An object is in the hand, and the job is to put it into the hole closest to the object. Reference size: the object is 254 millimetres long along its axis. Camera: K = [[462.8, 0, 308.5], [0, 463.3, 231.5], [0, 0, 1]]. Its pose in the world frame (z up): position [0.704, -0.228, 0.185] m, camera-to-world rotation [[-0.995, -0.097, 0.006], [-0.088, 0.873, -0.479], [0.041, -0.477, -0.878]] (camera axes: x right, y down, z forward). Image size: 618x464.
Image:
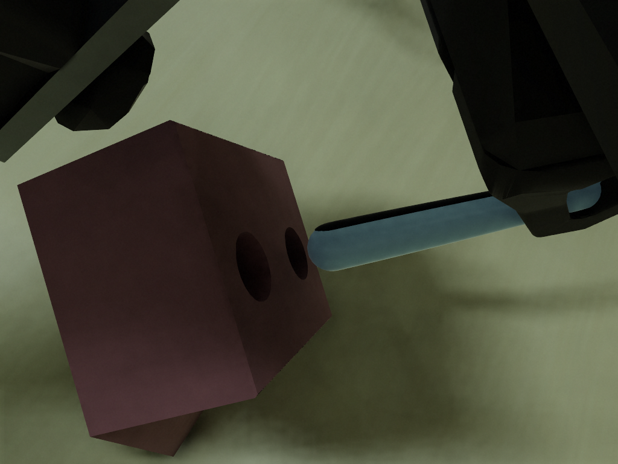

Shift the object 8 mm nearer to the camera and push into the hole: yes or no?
No. That move goes the wrong way. Tilt the object's tail end 6° toward the top of the picture and 6° nearer to the camera, pivoting on its leading end. Shift the object 8 mm further from the camera. Then guide it straight in.
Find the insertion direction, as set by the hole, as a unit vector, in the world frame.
[0.89, 0.22, -0.40]
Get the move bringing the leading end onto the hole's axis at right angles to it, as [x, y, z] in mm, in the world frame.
[-1.7, -4.9, -6.5]
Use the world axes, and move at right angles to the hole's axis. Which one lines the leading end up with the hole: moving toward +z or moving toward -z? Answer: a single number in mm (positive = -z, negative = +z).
7
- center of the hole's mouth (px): (296, 253)
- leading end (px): (308, 252)
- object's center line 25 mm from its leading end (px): (399, 233)
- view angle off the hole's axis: 73°
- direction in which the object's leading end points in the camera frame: [-0.97, 0.20, 0.16]
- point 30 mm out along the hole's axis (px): (395, 222)
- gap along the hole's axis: 6 mm
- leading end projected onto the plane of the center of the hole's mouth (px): (289, 258)
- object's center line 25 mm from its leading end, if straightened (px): (396, 224)
